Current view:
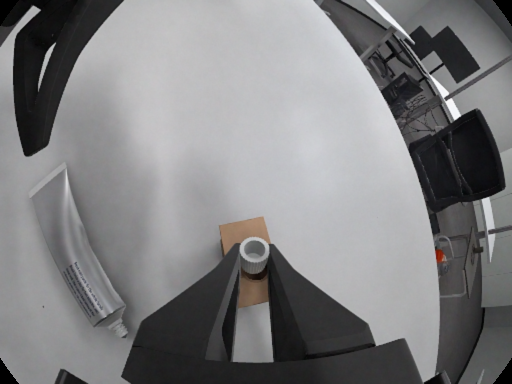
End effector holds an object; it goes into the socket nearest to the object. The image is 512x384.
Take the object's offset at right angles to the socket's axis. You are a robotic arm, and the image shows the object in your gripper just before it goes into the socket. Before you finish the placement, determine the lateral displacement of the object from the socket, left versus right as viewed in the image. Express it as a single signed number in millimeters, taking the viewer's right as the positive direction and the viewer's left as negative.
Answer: -2.1 mm
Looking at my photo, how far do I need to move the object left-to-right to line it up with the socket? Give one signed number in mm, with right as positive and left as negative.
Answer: +2.1 mm
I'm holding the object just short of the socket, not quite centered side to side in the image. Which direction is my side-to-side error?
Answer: Leftward.
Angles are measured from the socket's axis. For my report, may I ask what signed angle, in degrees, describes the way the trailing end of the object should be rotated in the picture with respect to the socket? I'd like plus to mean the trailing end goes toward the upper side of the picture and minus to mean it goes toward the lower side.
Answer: -18°
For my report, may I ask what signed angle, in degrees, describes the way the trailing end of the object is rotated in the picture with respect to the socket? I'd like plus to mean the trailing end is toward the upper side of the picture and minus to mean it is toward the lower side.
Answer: +18°
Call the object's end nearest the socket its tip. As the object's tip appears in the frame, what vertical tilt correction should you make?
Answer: Tip tilted up
